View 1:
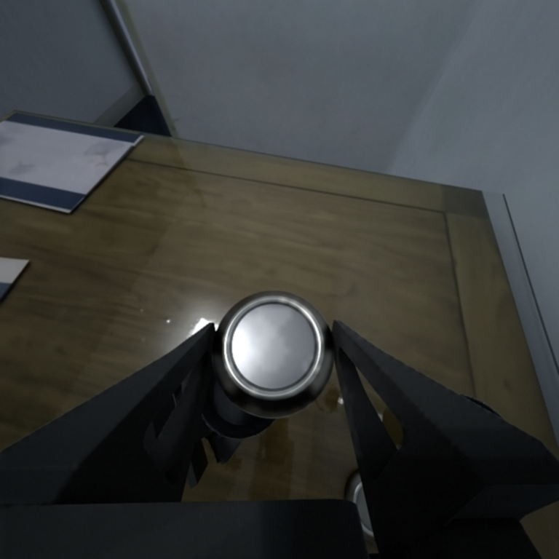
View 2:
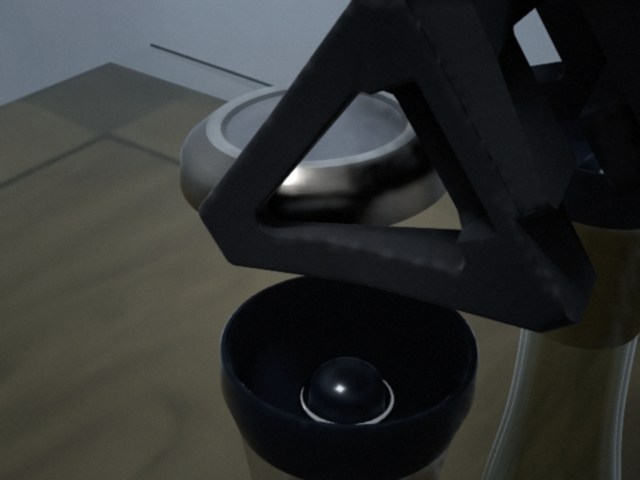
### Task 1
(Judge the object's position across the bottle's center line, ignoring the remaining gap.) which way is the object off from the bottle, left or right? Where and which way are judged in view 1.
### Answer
right

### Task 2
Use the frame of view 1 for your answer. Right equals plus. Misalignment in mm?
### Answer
20 mm

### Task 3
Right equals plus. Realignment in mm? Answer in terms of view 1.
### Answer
-20 mm

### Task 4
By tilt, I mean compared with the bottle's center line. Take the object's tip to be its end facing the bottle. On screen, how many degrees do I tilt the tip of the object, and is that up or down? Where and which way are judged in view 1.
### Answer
4°, up

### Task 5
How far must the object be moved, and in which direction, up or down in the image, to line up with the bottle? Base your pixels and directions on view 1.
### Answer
17 mm down

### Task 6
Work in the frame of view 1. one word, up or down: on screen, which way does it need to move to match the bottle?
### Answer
down

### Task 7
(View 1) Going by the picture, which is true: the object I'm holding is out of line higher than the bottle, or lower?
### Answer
higher
